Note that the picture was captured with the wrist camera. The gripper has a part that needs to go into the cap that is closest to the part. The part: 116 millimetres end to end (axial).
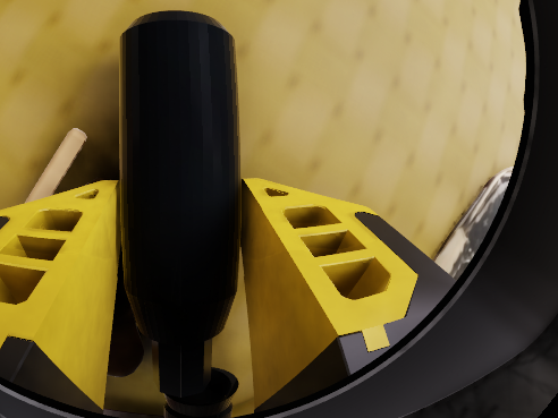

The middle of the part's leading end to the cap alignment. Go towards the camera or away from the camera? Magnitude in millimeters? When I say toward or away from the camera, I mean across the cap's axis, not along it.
Away, 2.9 mm

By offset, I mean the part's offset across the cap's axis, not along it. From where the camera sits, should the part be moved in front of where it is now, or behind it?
behind

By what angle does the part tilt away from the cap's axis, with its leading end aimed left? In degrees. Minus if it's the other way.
-1

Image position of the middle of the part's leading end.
(181, 380)

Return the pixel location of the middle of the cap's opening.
(200, 385)

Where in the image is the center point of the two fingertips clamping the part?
(180, 194)

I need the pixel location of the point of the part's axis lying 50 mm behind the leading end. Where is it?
(182, 248)

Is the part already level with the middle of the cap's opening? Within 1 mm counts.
No

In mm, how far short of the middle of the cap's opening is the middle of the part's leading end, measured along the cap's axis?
4.4 mm

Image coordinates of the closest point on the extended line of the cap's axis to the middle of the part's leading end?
(201, 376)

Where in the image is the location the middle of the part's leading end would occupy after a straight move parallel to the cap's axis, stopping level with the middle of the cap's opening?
(181, 389)

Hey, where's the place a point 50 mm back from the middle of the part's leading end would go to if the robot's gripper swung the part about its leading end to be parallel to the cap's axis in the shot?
(185, 248)
